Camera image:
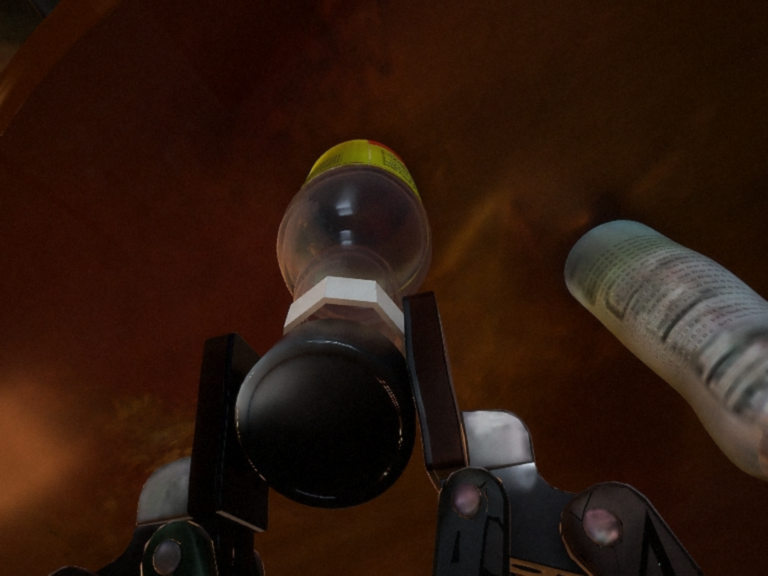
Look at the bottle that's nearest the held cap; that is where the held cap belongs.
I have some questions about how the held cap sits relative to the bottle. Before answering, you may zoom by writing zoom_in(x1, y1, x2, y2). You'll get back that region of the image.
zoom_in(210, 260, 480, 530)
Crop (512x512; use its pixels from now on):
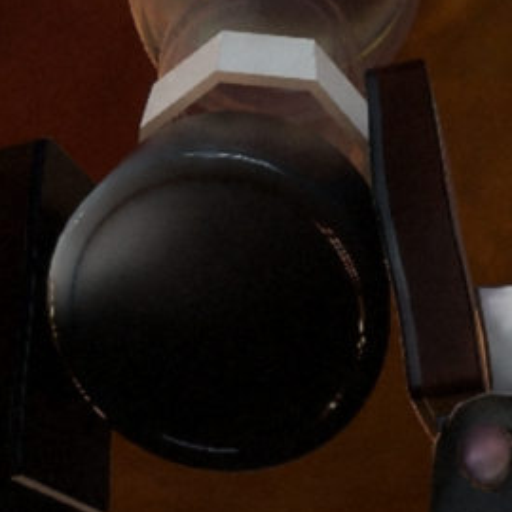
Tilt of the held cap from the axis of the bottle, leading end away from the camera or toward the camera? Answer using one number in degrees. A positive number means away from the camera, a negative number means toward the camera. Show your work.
Leading end at (240, 253)
10 mm back along its center line: (226, 288)
If it were straight, that would be at (236, 301)
The difference has a component of 11.7 px toward the camera
At about 7.94 px/mm, that's 11.7 / 7.94 = 1.5 mm
Its rear end leans asin(1.5 / 10) = 9° that way, so its leading end points away from the camera
Final answer: +9
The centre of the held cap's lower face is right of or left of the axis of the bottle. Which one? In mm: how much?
0.8 mm left
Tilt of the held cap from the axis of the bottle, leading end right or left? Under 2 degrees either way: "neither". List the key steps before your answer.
Leading end at (240, 253)
10 mm back along its center line: (226, 288)
If it were straight, that would be at (236, 301)
The difference has a component of 10.8 px left
At about 9.29 px/mm, that's 10.8 / 9.29 = 1.2 mm
Its rear end leans asin(1.2 / 10) = 7° that way, so its leading end points right
Final answer: right
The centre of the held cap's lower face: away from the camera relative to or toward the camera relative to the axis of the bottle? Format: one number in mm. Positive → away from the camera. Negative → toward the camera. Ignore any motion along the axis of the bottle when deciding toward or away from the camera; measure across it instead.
+6.7
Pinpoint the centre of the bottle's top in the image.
(253, 183)
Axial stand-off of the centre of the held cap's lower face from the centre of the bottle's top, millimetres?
4.7 mm
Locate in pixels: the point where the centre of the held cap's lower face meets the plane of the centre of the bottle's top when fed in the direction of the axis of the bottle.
(242, 232)
